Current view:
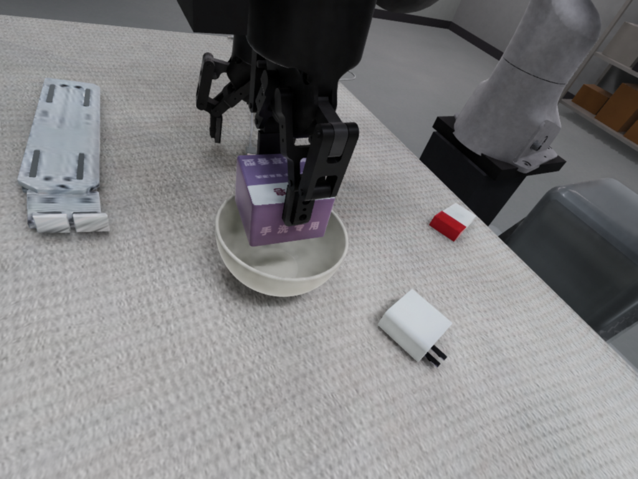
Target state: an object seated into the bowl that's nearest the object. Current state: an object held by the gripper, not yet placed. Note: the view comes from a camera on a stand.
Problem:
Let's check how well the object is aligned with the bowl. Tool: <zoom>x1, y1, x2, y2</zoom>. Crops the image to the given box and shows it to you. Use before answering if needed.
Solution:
<zoom>180, 60, 420, 300</zoom>
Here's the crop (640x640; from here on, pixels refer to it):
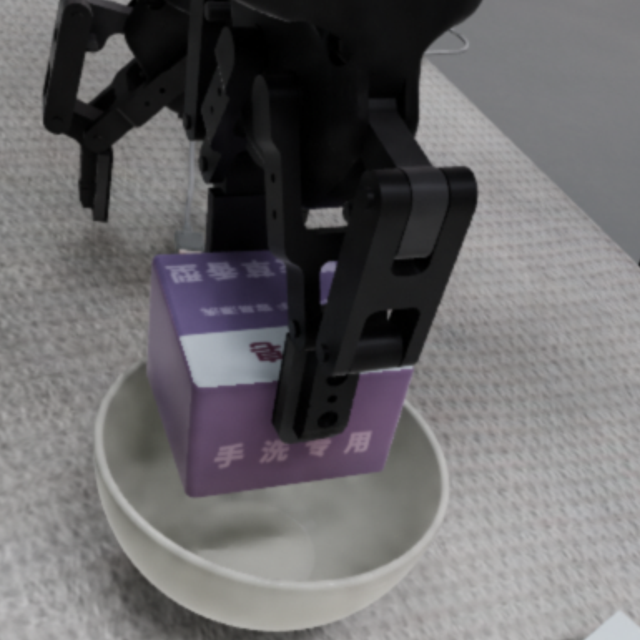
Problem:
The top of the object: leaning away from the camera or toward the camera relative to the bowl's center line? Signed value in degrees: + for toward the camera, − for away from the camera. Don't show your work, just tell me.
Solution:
2
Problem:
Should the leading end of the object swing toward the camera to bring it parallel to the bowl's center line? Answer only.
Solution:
yes
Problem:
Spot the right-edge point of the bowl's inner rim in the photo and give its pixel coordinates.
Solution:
(443, 489)
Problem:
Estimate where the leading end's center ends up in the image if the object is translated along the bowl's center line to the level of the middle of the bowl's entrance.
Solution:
(263, 426)
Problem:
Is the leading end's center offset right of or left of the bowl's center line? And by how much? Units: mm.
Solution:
6.8 mm left
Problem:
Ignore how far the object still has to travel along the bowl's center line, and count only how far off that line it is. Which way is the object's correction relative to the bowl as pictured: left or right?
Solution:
Right
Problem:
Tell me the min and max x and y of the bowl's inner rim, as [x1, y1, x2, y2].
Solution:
[103, 337, 442, 578]
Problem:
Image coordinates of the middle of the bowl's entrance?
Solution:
(278, 446)
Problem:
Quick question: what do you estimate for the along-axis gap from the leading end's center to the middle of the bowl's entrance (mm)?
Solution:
1.6
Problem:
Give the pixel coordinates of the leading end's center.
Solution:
(264, 423)
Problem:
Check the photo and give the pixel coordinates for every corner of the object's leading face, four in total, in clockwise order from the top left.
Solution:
(137, 374), (327, 358), (390, 472), (187, 502)
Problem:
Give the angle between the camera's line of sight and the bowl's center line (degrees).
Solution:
48
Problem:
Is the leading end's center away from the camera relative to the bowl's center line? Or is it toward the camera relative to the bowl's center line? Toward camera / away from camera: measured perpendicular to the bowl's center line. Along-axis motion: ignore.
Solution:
away
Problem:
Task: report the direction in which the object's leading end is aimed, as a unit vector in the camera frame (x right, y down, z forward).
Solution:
[-0.25, 0.67, 0.70]
